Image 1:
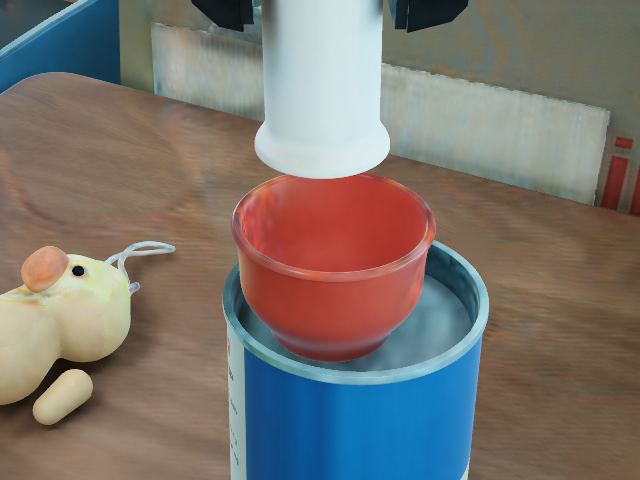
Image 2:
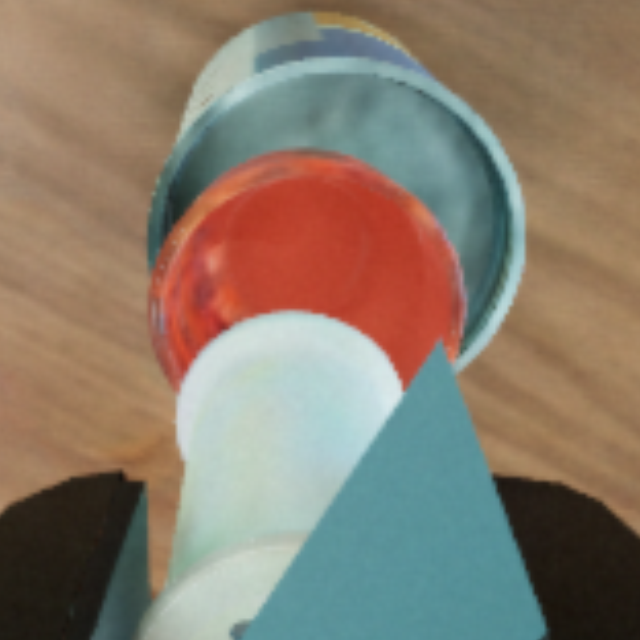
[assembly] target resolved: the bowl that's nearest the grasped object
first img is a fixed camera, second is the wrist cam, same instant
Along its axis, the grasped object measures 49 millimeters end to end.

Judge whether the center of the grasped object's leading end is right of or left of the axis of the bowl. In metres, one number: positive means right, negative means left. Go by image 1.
-0.003
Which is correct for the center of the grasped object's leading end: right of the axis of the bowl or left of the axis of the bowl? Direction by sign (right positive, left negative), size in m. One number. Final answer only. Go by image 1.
-0.003
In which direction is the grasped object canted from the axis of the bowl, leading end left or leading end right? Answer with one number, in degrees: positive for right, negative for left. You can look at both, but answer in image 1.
+1
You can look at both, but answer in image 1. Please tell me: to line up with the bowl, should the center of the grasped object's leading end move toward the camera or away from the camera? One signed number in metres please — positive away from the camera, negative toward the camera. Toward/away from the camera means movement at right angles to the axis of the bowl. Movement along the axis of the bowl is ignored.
+0.005
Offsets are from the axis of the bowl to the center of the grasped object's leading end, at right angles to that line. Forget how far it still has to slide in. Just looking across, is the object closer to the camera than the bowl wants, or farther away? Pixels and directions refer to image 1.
closer
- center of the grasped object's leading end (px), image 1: x=322, y=146
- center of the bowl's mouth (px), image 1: x=333, y=218
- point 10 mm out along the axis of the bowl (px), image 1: x=334, y=180
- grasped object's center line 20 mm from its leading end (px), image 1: x=322, y=61
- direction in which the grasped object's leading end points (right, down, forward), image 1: [0.00, 0.85, 0.53]
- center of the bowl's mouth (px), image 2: x=307, y=315
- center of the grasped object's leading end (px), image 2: x=291, y=417
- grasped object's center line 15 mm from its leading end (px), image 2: x=293, y=480
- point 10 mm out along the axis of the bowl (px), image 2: x=311, y=344
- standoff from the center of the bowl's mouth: 0.022 m
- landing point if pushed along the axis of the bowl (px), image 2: x=286, y=345
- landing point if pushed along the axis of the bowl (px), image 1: x=320, y=230
